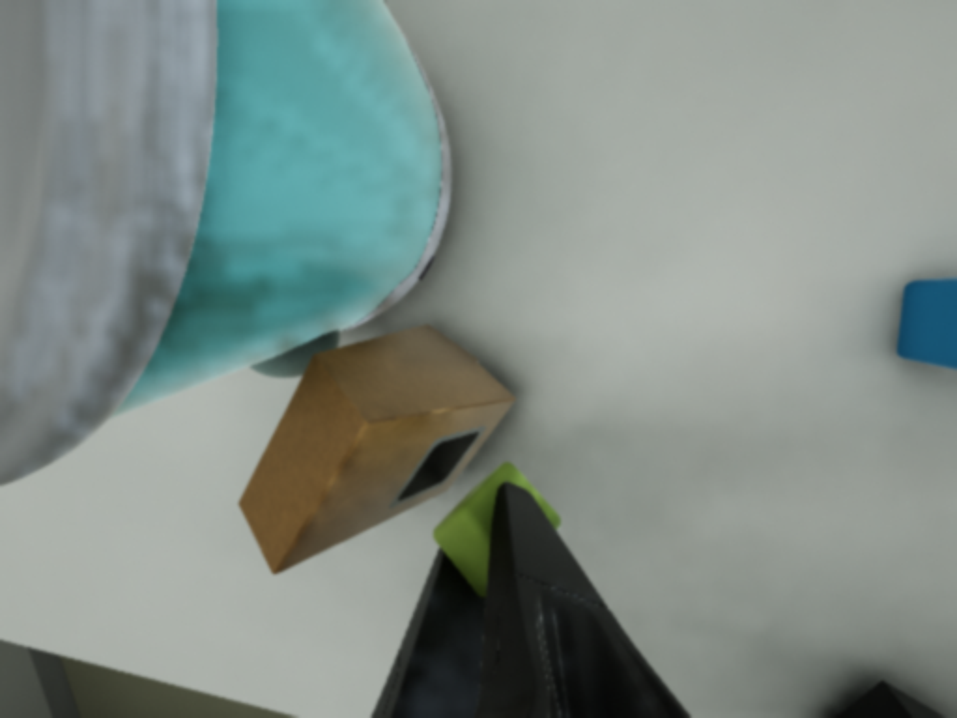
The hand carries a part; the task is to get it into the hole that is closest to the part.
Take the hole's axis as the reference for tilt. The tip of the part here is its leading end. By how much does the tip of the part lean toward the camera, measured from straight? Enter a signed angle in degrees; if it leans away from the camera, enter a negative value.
13.6°
